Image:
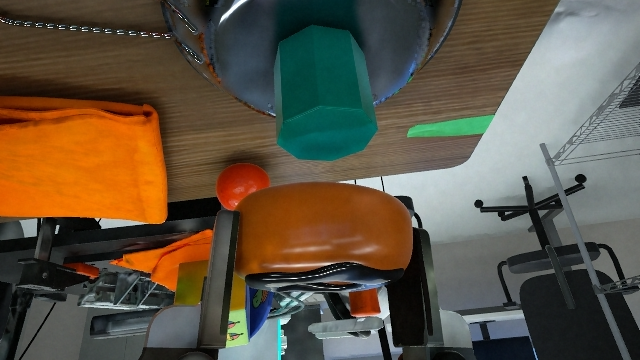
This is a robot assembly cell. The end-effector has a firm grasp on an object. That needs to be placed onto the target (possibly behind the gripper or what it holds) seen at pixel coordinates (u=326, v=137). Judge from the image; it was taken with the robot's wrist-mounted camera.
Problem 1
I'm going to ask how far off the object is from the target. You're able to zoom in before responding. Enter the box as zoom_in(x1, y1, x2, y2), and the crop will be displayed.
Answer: zoom_in(210, 40, 520, 350)
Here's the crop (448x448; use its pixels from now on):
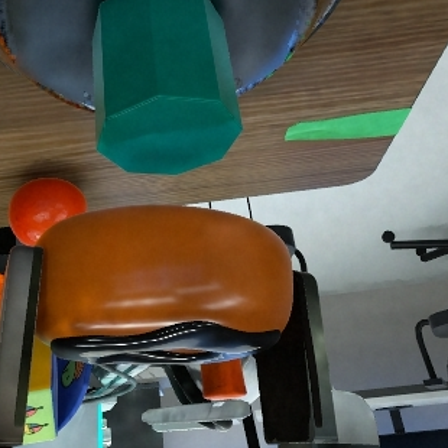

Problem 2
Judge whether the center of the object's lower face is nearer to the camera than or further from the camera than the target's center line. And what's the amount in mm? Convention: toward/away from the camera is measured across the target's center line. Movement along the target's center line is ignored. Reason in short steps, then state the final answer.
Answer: Leading end at (160, 239), target at (168, 141)
Gap along the axis ≈ 28.4 mm
Pushed straight on, it lands at (151, 141)
Its miss has a component of 1.6 px nearer to the camera
Scale that way ≈ 1.99 px/mm
Offset = 1.6 / 1.99 = 0.8 mm
Answer: nearer, 0.8 mm

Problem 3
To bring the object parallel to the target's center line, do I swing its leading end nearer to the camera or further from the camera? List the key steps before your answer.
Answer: If it were straight, the object would be seen about 69° from end-on
It's seen about 72° from end-on
Its back end leans 72 - 69 = 3° further from the camera, so its leading end points nearer to the camera
Answer: further

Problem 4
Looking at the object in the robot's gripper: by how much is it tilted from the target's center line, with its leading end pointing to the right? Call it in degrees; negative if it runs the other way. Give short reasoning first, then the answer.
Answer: Leading end at (160, 239)
20 mm back along its center line: (159, 322)
If it were straight, that would be at (168, 320)
The difference has a component of 9.5 px to the left
At about 4.34 px/mm, that's 9.5 / 4.34 = 2.2 mm
Its back end leans asin(2.2 / 20) = 6° that way, so its leading end points to the right
Answer: 6
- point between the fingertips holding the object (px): (160, 255)
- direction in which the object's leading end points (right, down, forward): [0.02, -0.93, 0.37]
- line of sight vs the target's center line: 58°
